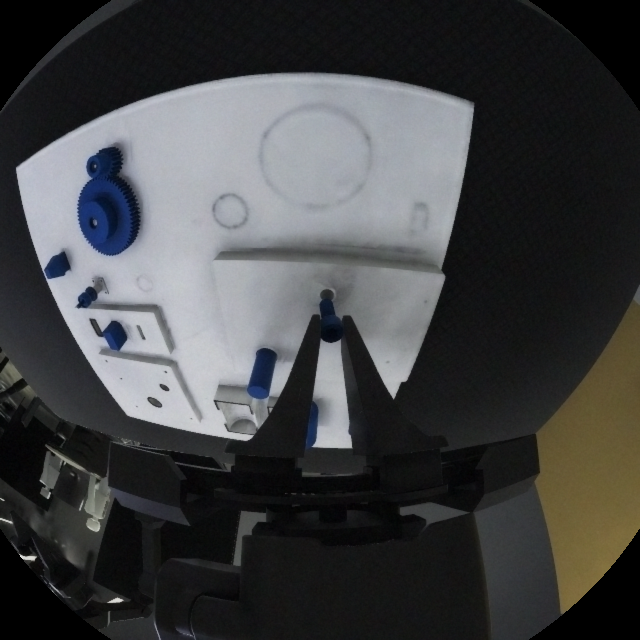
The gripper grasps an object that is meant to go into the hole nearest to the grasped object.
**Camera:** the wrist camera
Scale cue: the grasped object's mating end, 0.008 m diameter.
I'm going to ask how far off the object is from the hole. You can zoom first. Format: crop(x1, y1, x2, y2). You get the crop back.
crop(280, 280, 380, 380)
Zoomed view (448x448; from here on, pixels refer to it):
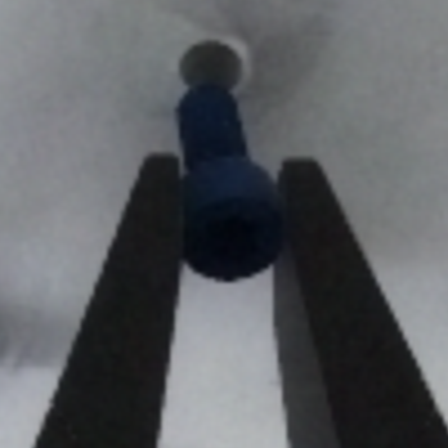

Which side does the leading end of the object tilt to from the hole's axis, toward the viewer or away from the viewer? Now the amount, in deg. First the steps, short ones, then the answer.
If it were straight, the object would be seen about 34° from end-on
It's seen about 33° from end-on
Its rear end leans 34 - 33 = 1° toward the viewer, so its leading end points away from the viewer
=> 1° away

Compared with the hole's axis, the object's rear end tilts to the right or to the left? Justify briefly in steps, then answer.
Leading end at (206, 107)
20 mm back along its center line: (224, 199)
If it were straight, that would be at (203, 202)
The difference has a component of 20.5 px to the right
At about 8.44 px/mm, that's 20.5 / 8.44 = 2.4 mm
Its rear end leans asin(2.4 / 20) = 7° that way, so its leading end points to the left
=> right
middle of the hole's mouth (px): (211, 69)
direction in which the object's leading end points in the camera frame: [-0.09, -0.59, 0.80]
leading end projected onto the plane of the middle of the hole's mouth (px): (207, 56)
